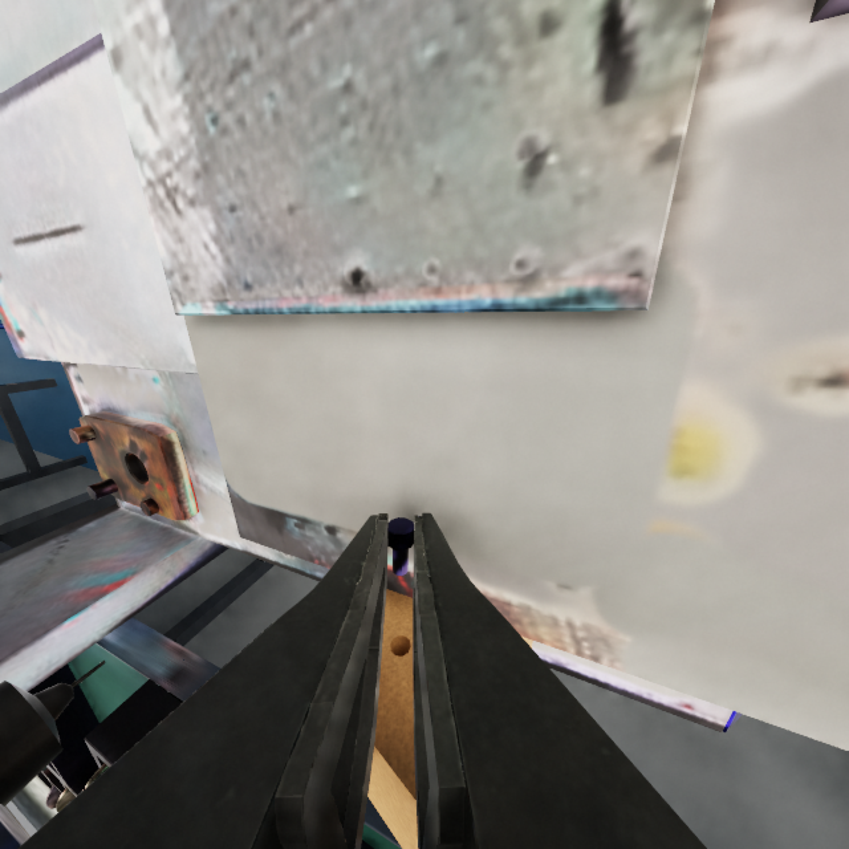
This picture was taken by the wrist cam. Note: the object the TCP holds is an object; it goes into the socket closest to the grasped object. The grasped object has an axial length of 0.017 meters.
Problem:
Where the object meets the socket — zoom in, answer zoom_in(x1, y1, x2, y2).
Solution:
zoom_in(310, 480, 510, 680)
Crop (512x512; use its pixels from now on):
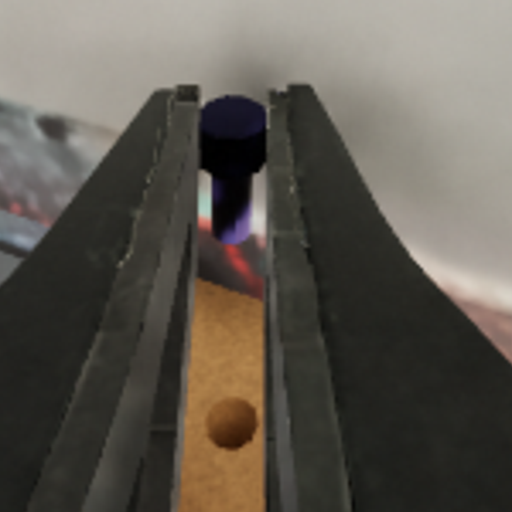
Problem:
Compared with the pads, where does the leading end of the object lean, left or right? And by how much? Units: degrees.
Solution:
0 degrees
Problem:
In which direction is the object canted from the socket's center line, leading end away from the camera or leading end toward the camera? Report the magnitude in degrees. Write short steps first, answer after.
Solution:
If it were straight, the object would be seen about 45° from end-on
It's seen about 47° from end-on
Its back end leans 47 - 45 = 2° away from the camera, so its leading end points toward the camera
=> toward, 2 degrees
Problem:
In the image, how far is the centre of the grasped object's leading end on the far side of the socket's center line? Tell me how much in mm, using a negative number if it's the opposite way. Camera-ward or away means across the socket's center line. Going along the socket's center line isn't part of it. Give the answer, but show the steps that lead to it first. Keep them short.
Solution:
Leading end at (231, 232), socket at (231, 422)
Gap along the axis ≈ 28.4 mm
Pushed straight in, it lands at (232, 395)
Its miss has a component of 27.4 px away from the camera
Scale that way ≈ 7.38 px/mm
Offset = 27.4 / 7.38 = 3.7 mm
=> 3.7
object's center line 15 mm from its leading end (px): (232, 129)
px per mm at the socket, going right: 7.7
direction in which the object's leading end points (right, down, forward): [-0.03, 0.95, 0.30]
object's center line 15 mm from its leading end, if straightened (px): (231, 133)
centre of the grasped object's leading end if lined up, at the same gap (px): (231, 256)
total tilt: 3 degrees
